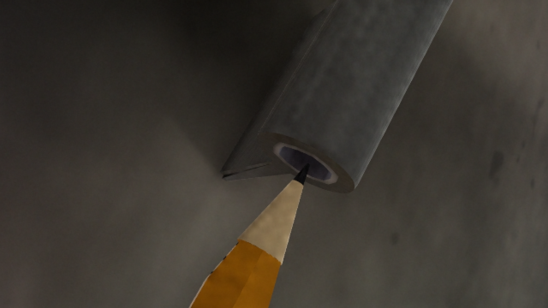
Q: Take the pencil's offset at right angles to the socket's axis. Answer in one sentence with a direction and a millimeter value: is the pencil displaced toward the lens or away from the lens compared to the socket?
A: It is displaced 3.6 mm toward the lens.

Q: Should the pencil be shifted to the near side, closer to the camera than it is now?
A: No
